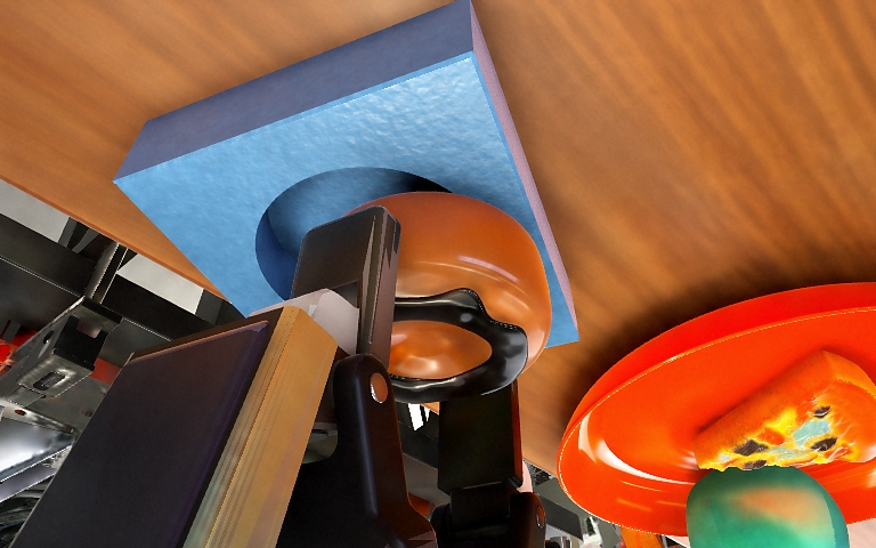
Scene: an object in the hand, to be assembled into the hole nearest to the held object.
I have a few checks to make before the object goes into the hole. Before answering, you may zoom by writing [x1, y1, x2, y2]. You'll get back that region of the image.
[120, 0, 650, 530]
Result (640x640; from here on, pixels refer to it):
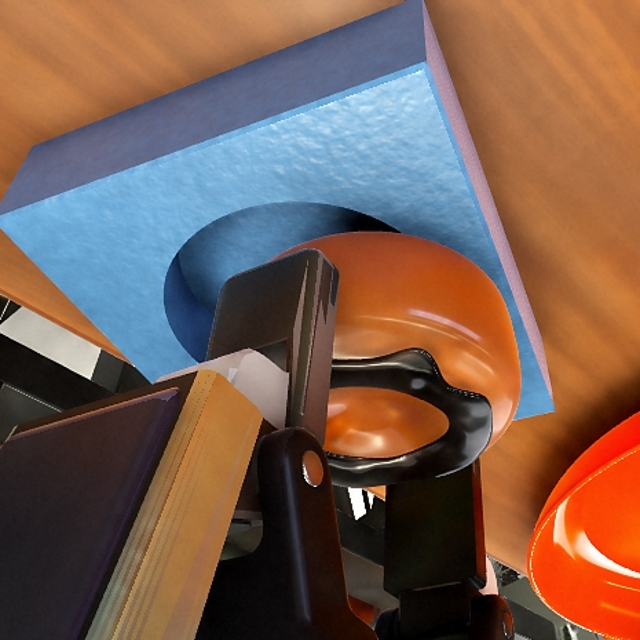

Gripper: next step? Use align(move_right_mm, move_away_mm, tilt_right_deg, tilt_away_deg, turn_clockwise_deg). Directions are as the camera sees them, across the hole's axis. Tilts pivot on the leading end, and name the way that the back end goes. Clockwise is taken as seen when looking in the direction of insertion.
align(-13.5, -0.3, -2, -3, 0)
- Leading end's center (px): (369, 326)
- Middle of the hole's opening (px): (307, 316)
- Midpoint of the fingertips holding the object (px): (367, 347)
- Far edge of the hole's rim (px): (306, 403)
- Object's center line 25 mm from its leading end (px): (370, 425)
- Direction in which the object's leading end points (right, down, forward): [-0.02, -0.77, 0.64]
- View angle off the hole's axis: 46°
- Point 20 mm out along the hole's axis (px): (300, 389)
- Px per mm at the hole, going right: 4.6
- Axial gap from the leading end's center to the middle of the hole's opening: 2 mm
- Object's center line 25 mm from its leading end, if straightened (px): (367, 421)
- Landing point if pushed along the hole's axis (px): (369, 321)
